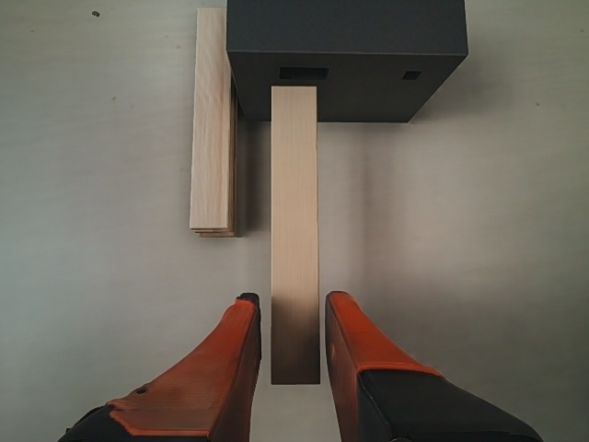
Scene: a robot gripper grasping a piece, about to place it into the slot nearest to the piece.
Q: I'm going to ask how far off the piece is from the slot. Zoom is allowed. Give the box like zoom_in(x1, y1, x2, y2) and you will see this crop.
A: zoom_in(170, 0, 420, 250)
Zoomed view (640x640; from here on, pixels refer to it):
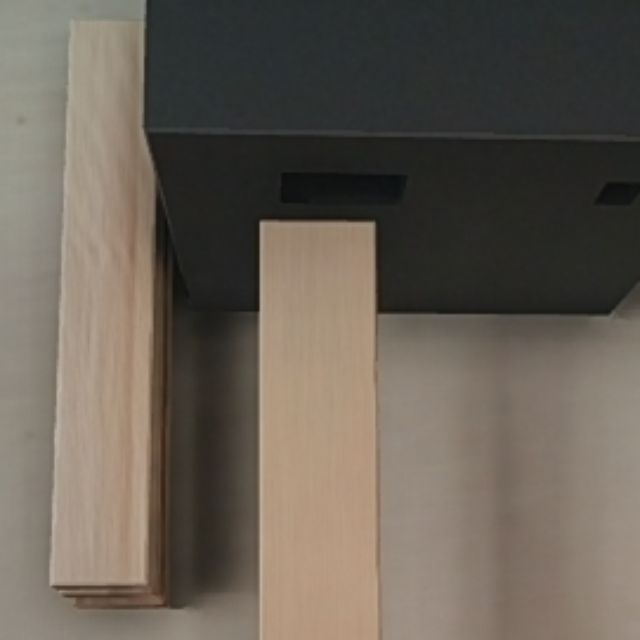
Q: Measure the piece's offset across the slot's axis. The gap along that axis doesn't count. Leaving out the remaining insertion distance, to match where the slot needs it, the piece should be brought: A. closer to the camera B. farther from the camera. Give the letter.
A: B
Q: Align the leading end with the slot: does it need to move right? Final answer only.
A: Yes
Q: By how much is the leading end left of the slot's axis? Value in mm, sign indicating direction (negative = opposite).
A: 3.8
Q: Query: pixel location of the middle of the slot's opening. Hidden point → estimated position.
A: (342, 189)
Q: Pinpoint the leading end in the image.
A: (317, 229)
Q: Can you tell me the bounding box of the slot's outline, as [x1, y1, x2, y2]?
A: [279, 172, 408, 205]
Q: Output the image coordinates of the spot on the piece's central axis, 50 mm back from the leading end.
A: (319, 562)
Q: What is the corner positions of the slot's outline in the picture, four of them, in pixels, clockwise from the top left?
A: (279, 172), (408, 174), (400, 205), (280, 204)
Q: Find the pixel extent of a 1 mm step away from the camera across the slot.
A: 3.7
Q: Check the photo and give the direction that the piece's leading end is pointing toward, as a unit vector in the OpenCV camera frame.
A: [0.00, -0.99, 0.11]
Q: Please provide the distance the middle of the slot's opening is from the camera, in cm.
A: 14.3 cm
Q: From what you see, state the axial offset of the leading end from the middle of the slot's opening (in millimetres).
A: 7.4 mm
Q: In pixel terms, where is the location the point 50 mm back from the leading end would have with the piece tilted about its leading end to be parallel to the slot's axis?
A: (319, 561)
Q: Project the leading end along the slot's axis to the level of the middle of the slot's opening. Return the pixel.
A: (317, 183)
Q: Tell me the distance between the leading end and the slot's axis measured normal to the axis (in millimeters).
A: 4.2 mm
